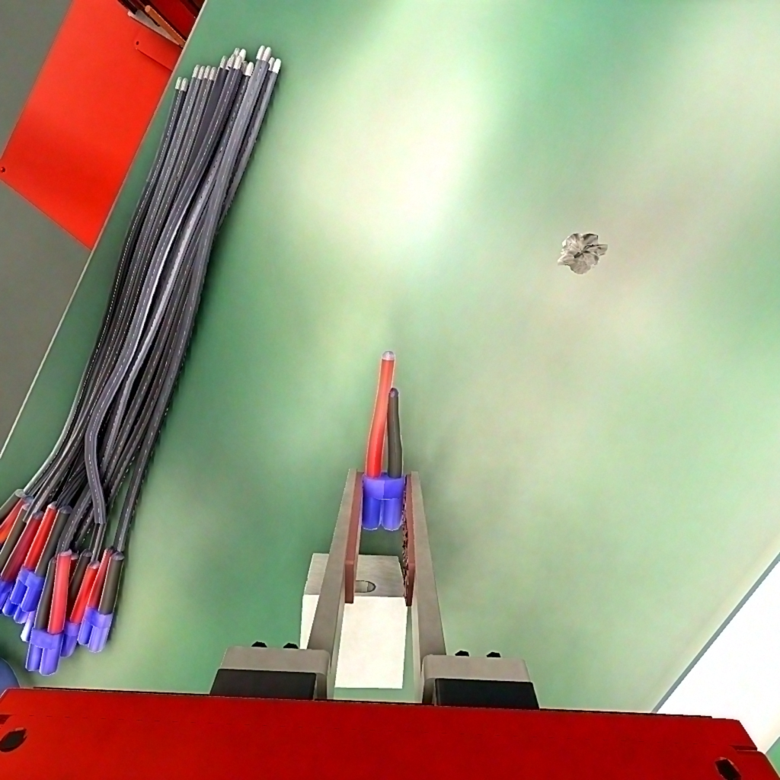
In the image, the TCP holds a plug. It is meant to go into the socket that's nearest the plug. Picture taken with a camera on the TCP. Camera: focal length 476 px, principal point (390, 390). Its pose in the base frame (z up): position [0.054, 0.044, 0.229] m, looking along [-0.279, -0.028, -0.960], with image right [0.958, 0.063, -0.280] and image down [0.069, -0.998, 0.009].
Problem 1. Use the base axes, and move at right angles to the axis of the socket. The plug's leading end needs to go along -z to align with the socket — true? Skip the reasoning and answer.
No

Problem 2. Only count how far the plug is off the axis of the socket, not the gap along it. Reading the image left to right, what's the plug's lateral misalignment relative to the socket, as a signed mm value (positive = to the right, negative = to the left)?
+11 mm

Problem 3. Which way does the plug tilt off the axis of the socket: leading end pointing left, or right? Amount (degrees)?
0.3 deg right

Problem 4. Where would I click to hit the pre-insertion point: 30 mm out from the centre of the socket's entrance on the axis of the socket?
(354, 515)

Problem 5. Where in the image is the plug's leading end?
(380, 525)

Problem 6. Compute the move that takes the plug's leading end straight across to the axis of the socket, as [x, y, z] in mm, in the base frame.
[-8.3, 0.0, 11.1]

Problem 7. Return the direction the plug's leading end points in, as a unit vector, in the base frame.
[-0.08, -0.96, -0.26]

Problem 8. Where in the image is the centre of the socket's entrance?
(350, 586)

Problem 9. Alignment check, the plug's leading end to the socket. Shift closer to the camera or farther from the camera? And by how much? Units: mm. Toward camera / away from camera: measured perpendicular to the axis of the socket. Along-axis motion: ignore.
8 mm closer

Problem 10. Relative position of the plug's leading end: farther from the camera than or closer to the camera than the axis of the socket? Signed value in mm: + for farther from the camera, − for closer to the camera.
+8

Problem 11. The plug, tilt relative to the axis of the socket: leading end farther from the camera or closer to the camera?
Farther

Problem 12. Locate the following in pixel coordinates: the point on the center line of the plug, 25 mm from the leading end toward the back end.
(384, 473)

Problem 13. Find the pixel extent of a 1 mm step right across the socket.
2.4

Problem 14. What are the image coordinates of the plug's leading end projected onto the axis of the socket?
(354, 529)

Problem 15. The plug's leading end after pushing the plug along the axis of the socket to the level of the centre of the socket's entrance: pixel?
(377, 579)

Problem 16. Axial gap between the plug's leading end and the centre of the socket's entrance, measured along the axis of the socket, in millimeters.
24 mm

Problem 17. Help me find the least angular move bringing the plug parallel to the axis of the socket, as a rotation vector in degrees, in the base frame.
[-15, 0, 4]

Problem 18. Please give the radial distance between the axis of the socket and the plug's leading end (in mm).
14

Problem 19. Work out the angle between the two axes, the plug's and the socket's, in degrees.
15.5
